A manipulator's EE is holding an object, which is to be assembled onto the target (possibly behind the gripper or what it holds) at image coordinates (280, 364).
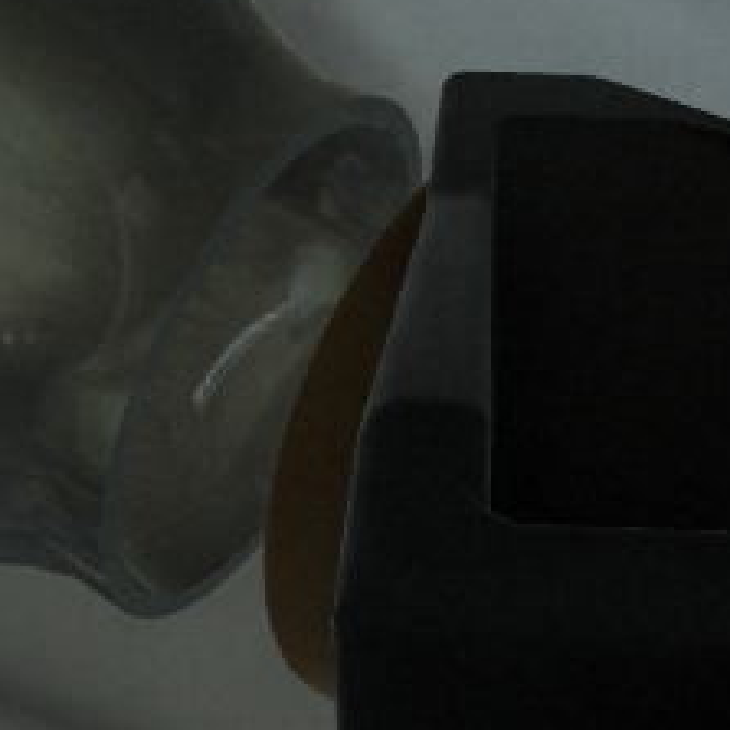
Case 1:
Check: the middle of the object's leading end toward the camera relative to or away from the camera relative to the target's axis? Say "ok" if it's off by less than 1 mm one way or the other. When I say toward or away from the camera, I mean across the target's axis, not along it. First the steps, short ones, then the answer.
Leading end at (457, 410), target at (280, 364)
Gap along the axis ≈ 8.7 mm
Pushed straight on, it lands at (367, 365)
Its miss has a component of 77.7 px away from the camera
Scale that way ≈ 4.17 px/mm
Offset = 77.7 / 4.17 = 18.6 mm
Answer: Away

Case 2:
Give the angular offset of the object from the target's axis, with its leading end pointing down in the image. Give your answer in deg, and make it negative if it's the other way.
2

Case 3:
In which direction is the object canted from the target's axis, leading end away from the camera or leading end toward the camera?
Away
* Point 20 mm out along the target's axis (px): (523, 487)
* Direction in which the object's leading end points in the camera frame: [-0.82, -0.36, 0.44]
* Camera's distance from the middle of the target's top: 10.8 cm
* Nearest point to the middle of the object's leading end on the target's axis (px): (383, 416)
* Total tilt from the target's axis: 12 degrees
